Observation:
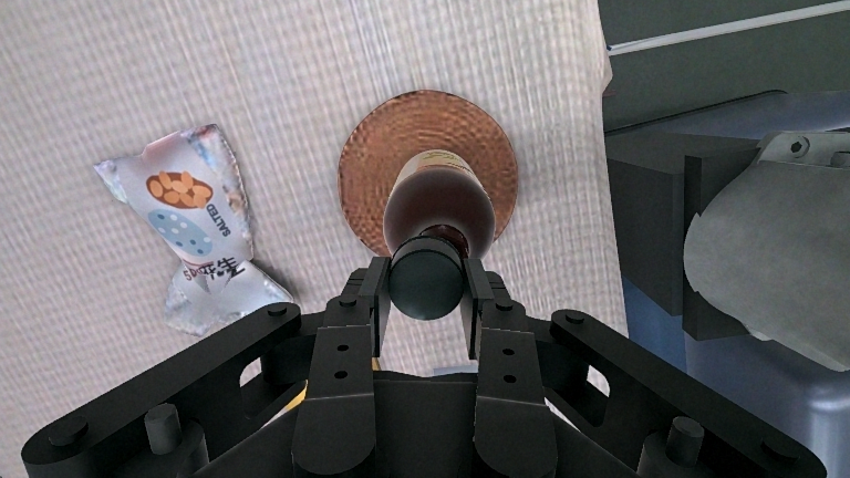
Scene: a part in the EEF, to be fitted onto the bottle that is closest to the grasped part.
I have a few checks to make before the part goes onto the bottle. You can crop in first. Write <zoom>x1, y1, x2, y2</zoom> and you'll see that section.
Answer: <zoom>350, 200, 500, 350</zoom>
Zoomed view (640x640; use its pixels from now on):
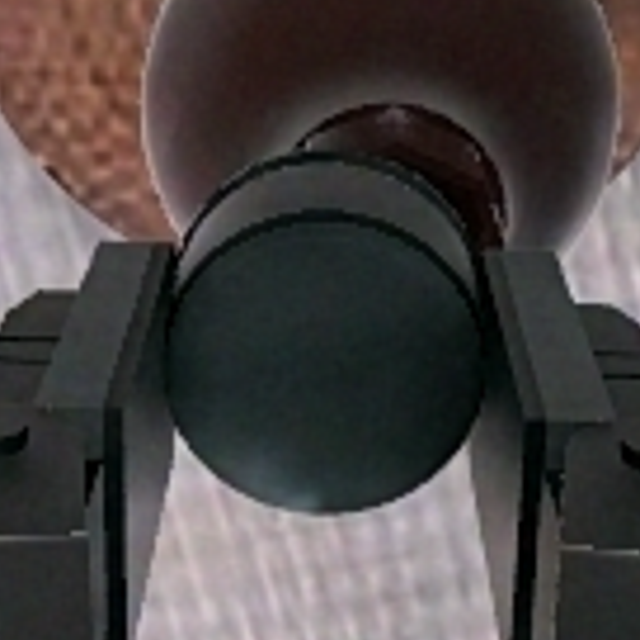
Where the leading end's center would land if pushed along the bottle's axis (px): (326,276)
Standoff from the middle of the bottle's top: 4.9 mm
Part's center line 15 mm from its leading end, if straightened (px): (324,359)
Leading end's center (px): (326,295)
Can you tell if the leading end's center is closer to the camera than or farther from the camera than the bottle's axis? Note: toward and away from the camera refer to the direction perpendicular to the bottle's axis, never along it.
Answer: Farther
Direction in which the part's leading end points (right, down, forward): [0.02, -0.31, 0.95]
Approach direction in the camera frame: [0.01, -0.30, 0.95]
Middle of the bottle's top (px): (390,258)
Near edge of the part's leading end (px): (322,147)
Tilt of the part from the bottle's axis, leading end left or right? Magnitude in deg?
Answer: 0°
